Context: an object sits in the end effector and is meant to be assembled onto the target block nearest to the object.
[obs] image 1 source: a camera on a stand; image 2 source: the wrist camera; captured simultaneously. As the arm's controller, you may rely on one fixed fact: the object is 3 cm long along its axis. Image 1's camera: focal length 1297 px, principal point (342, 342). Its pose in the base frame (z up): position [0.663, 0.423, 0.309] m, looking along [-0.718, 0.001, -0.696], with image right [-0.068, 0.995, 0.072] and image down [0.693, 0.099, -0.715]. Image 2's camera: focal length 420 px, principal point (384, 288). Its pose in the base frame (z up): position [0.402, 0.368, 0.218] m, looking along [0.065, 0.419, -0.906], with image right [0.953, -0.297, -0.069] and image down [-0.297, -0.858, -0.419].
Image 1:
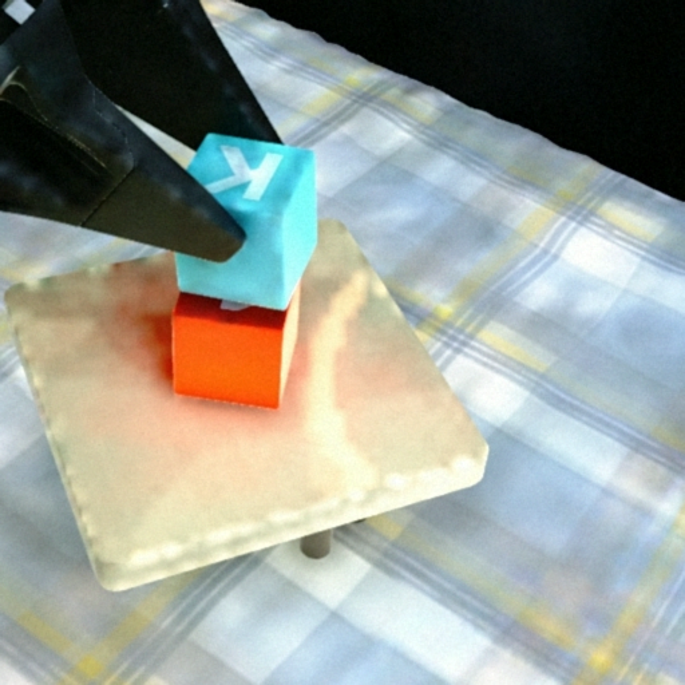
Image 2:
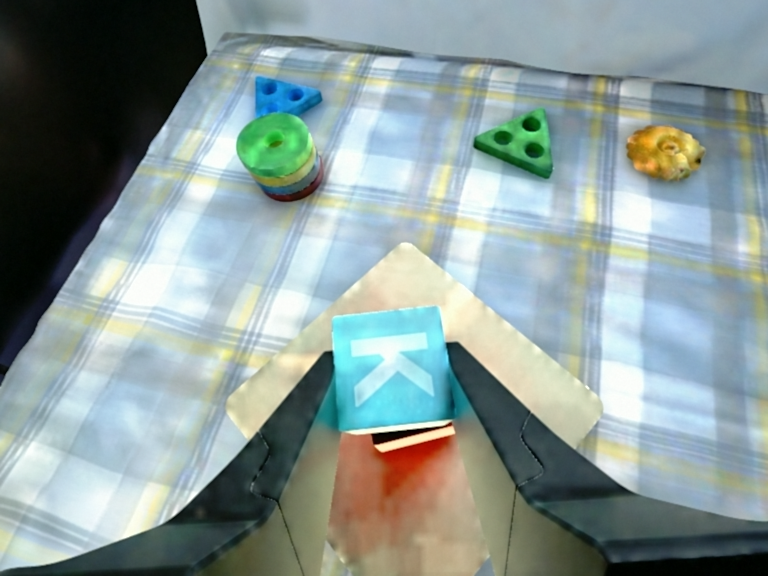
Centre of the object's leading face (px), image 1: (249, 266)
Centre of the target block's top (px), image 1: (238, 285)
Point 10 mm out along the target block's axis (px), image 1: (238, 256)
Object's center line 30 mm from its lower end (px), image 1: (243, 174)
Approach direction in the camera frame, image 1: [-0.07, 0.71, 0.70]
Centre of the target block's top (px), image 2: (407, 388)
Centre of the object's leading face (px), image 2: (394, 382)
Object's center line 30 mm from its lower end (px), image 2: (391, 365)
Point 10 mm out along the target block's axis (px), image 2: (406, 382)
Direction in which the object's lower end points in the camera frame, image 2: [0.05, 0.35, 0.93]
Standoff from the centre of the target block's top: 4.0 mm
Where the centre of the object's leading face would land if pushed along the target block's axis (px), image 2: (395, 384)
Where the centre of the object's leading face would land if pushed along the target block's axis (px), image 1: (249, 278)
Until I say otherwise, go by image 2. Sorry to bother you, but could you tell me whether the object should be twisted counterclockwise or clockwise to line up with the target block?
Counterclockwise
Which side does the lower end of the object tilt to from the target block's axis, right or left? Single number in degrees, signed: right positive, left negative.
-1
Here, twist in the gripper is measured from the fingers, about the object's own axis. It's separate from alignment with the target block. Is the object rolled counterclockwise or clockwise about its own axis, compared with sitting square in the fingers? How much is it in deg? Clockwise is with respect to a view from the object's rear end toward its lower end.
Counterclockwise, 2 degrees
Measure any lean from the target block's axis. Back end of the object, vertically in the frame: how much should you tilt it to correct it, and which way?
4°, up
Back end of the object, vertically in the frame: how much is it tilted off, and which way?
4°, down
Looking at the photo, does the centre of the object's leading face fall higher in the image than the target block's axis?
Yes
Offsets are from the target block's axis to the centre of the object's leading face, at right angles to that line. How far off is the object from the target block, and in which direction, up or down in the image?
1.4 mm up
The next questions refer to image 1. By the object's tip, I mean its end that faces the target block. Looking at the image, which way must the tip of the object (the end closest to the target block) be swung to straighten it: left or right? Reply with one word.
left
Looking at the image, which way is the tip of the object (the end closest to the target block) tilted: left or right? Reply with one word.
right
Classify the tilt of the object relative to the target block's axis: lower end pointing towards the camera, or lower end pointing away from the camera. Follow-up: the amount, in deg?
Towards, 1 degree
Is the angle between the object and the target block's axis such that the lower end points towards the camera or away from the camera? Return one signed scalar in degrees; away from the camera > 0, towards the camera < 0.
-1
